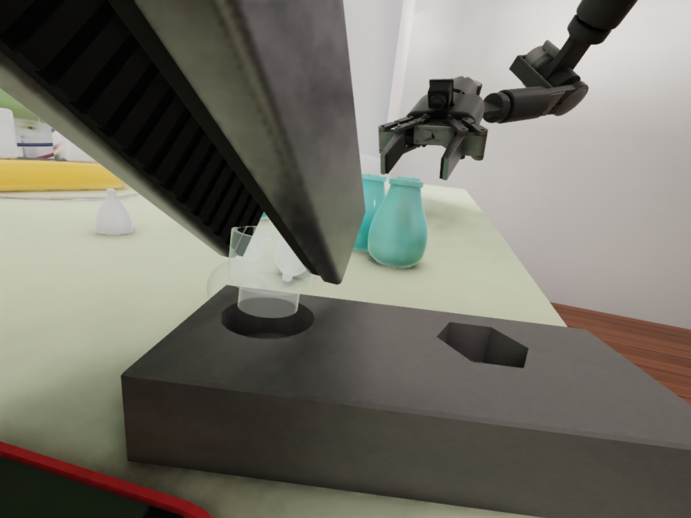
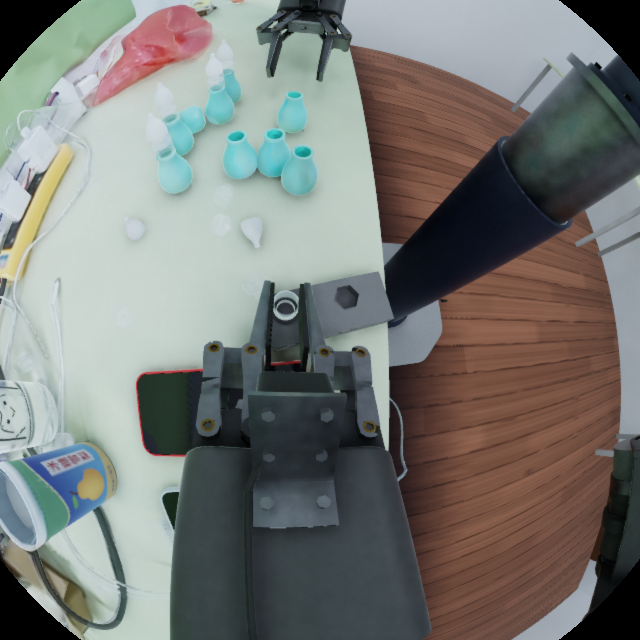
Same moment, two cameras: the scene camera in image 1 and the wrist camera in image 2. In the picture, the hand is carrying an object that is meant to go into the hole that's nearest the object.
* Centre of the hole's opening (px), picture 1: [268, 315]
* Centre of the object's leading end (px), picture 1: [268, 306]
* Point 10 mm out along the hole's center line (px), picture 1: [270, 277]
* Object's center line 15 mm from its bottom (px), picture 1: [275, 246]
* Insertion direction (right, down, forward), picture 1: [-0.11, 0.96, 0.27]
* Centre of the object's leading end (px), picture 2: [285, 310]
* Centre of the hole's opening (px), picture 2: [285, 311]
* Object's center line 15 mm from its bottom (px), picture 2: [286, 304]
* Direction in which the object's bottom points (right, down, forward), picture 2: [-0.16, 0.28, 0.95]
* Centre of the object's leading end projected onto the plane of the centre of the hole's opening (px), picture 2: [285, 311]
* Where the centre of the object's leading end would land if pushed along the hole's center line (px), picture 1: [267, 315]
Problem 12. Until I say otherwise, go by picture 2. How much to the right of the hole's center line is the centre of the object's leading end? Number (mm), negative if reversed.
0
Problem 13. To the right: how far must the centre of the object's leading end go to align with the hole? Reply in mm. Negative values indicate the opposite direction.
0
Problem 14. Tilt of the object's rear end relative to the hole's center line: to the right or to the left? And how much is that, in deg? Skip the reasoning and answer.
Right, 1°
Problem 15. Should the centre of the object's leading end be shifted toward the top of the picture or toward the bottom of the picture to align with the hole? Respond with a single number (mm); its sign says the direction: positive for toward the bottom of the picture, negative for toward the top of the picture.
0
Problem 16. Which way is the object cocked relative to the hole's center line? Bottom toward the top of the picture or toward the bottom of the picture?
Down
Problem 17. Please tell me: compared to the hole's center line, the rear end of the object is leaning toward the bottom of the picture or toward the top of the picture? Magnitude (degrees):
Up, 5°
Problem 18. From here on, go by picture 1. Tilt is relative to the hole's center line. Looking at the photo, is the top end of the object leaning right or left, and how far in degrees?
Right, 3°
